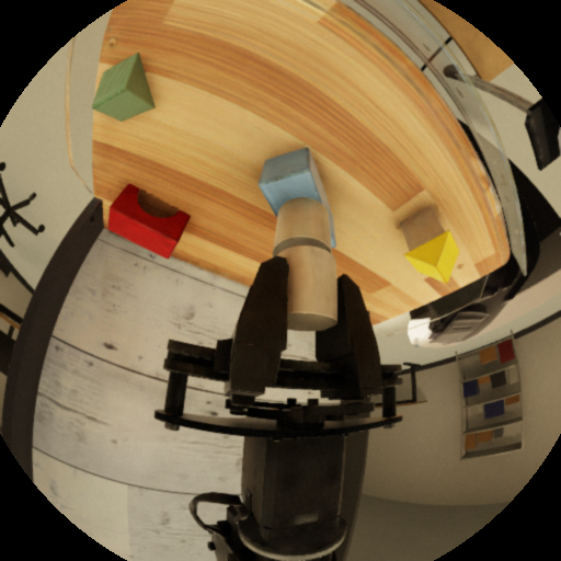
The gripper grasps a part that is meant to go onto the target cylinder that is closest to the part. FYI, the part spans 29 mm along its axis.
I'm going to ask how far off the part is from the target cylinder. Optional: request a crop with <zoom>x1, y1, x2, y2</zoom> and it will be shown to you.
<zoom>240, 250, 380, 390</zoom>
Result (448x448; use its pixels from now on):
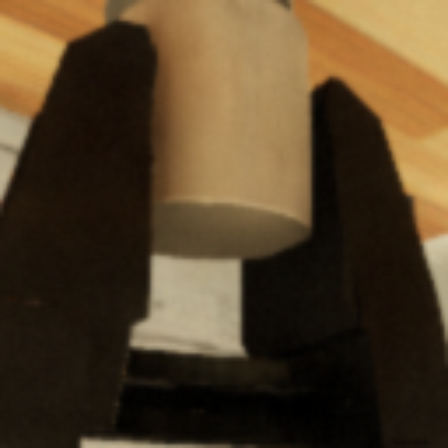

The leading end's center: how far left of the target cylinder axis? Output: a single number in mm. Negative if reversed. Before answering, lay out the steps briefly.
Leading end at [210, 40], target cylinder at [198, 24]
Gap along the axis ≈ 3.2 mm
Pushed straight on, it lands at [210, 23]
Its miss has a component of 12.0 px right
Scale that way ≈ 6.69 px/mm
Offset = 12.0 / 6.69 = 1.8 mm
So: -1.8

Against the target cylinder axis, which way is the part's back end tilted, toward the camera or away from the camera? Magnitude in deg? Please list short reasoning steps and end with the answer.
If it were straight, the part would be seen about 53° from end-on
It's seen about 59° from end-on
Its back end leans 59 - 53 = 6° away from the camera, so its leading end points toward the camera
So: Away, 6°

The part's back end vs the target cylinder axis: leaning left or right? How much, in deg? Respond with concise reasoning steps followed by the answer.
Leading end at [210, 40]
20 mm back along its center line: [205, 168]
If it were straight, that would be at [207, 162]
The difference has a component of 1.2 px left
At about 7.52 px/mm, that's 1.2 / 7.52 = 0.2 mm
Its back end leans asin(0.2 / 20) = 1° that way, so its leading end points right
So: Left, 1°

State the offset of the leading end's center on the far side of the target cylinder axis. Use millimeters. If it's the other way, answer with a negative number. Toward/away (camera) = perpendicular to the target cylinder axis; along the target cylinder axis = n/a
-0.3

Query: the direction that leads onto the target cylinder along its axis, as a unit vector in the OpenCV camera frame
[0.08, -0.84, 0.53]

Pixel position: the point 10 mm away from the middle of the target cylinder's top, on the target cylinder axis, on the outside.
[196, 79]

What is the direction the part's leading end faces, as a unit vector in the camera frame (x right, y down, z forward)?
[0.08, -0.89, 0.44]

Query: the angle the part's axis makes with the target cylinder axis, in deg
6°
